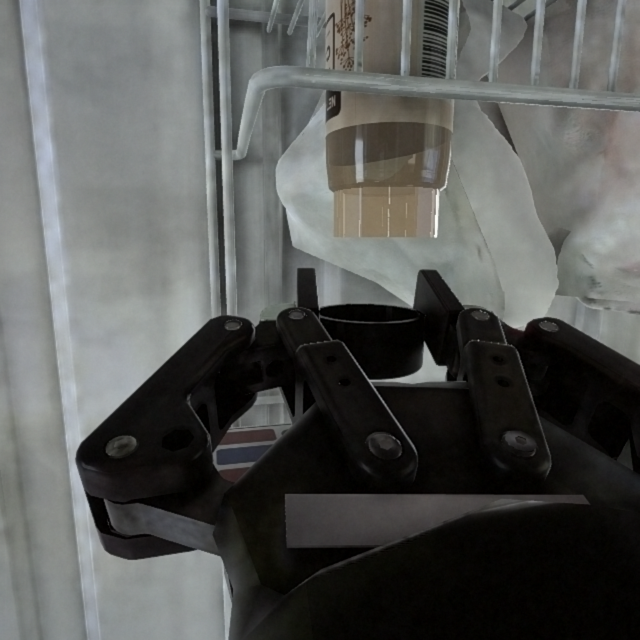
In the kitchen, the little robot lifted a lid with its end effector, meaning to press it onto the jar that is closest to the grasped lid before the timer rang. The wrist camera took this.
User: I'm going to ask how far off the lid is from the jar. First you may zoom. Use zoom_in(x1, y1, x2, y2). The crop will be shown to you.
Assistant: zoom_in(240, 150, 460, 370)
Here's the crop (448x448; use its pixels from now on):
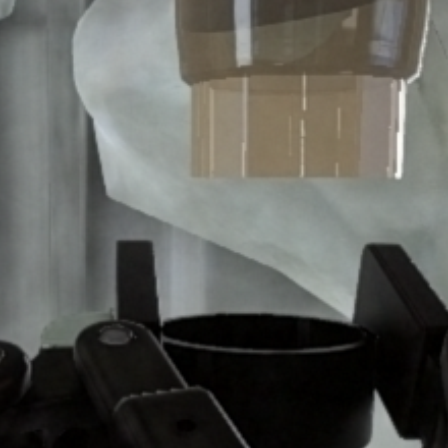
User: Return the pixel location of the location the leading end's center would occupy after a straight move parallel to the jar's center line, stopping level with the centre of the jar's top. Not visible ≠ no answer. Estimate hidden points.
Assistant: (264, 178)
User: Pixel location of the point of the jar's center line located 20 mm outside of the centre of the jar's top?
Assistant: (289, 287)
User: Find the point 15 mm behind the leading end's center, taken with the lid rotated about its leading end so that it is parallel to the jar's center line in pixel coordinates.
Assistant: (256, 406)
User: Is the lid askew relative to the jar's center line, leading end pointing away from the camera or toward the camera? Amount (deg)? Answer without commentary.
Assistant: 0°
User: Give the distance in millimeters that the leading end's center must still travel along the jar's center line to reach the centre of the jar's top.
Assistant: 28.2 mm
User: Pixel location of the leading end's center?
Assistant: (259, 330)
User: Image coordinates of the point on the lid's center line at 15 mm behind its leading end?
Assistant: (257, 406)
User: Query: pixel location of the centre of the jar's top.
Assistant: (294, 179)
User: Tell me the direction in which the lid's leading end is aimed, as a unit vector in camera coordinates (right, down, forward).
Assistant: [0.01, -0.98, -0.19]
